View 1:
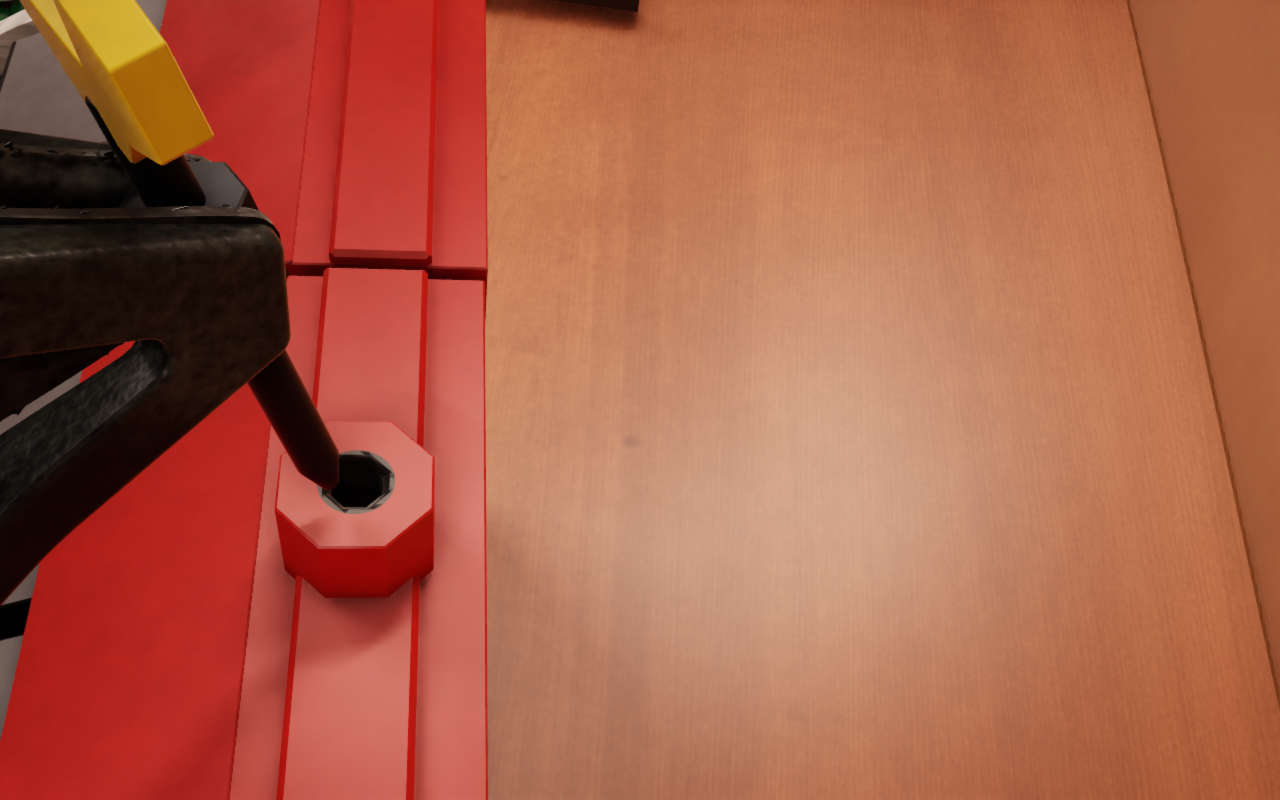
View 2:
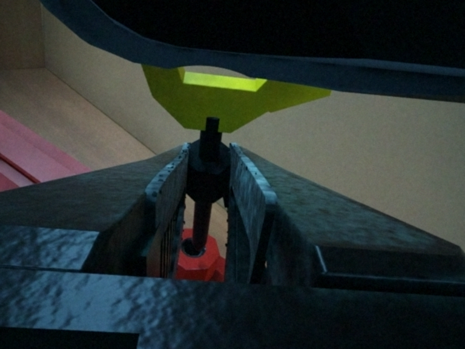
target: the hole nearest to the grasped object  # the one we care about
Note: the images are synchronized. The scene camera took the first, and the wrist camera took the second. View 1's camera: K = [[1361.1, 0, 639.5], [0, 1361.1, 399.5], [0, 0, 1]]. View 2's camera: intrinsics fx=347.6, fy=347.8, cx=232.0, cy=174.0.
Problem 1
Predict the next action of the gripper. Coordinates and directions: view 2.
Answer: Swing the grasped object's tail end 6° right and 13° to the far side, pivoting on its leading end. Move the grasped object 2 mm left and 4 mm to the far side. Then slide it straight in.
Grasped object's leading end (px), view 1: [330, 483]
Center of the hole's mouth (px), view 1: [356, 481]
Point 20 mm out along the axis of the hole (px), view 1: [349, 396]
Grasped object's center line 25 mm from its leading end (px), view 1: [269, 372]
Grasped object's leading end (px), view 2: [198, 248]
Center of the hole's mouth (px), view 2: [193, 247]
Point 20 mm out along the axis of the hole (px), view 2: [202, 213]
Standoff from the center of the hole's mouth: 5 mm
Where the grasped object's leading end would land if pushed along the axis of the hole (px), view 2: [196, 256]
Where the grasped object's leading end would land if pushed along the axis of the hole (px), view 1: [332, 503]
